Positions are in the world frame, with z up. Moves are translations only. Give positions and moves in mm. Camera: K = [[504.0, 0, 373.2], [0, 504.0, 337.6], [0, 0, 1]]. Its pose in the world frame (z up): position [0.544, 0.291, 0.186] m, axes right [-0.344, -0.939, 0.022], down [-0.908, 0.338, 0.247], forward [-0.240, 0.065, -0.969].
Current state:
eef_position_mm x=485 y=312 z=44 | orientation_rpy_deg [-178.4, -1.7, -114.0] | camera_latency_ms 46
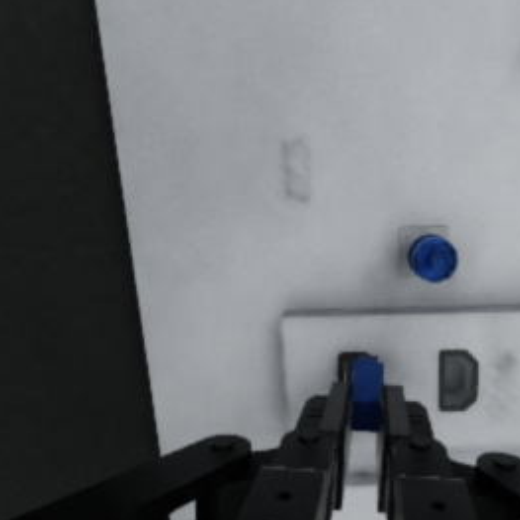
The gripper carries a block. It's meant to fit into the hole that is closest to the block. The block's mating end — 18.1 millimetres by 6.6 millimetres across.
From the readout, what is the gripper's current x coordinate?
485

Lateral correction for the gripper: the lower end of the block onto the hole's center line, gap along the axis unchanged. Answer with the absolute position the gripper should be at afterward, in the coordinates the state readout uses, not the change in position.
x=483 y=317 z=44
